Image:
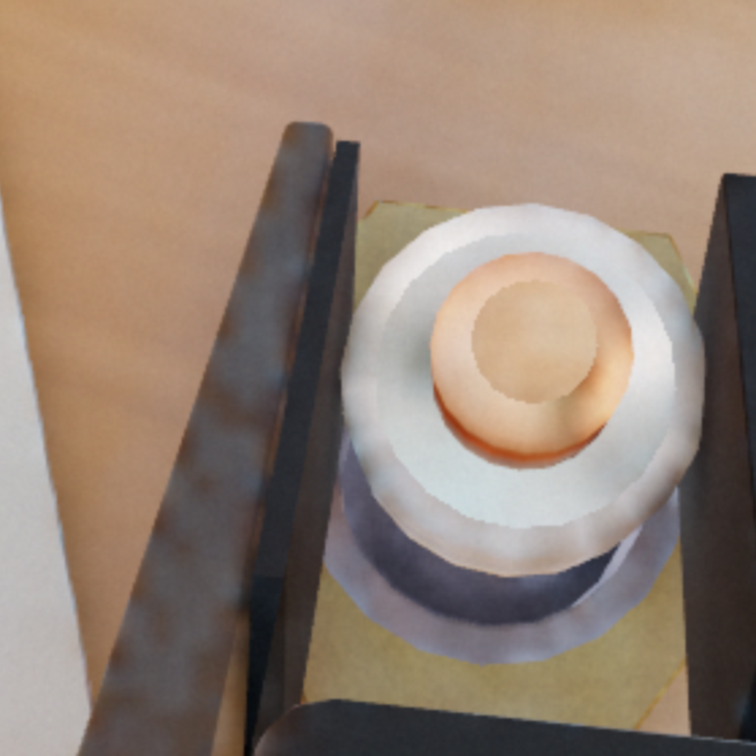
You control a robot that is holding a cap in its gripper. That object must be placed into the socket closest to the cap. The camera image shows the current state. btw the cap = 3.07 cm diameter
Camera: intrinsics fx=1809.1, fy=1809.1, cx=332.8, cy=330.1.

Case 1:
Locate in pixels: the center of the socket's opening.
[493, 468]

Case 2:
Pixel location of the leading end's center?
[515, 410]

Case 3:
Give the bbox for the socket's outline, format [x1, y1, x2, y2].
[338, 316, 650, 625]

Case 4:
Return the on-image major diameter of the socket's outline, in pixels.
316

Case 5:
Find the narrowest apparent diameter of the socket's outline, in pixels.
306

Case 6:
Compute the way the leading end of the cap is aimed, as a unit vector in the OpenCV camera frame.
[0.06, 0.19, 0.98]

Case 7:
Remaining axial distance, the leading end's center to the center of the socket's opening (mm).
Can't tell exactly when looking along the axis: probably 6 to 26 mm. A side view would settle it.

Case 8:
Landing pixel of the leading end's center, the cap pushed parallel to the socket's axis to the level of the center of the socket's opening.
[501, 444]

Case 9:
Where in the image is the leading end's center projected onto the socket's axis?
[507, 437]

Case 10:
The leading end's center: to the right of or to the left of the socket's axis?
right

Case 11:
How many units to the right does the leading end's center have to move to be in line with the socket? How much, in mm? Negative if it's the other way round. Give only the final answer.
-1

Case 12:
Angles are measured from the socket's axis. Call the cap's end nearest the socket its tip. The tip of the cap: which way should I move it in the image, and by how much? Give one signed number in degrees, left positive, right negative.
2°

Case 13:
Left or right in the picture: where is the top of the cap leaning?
Left

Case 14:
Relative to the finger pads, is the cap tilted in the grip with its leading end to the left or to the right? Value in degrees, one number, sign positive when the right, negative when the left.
1

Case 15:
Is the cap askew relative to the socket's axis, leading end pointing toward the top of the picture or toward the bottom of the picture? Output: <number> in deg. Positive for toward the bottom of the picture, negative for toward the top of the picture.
-1

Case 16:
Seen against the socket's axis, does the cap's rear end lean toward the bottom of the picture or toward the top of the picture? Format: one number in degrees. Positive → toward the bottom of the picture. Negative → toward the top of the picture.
1

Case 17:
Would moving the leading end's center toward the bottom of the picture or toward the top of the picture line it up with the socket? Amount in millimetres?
3 mm down

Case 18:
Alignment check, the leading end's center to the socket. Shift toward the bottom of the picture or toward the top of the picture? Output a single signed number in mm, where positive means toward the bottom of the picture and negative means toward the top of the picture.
3
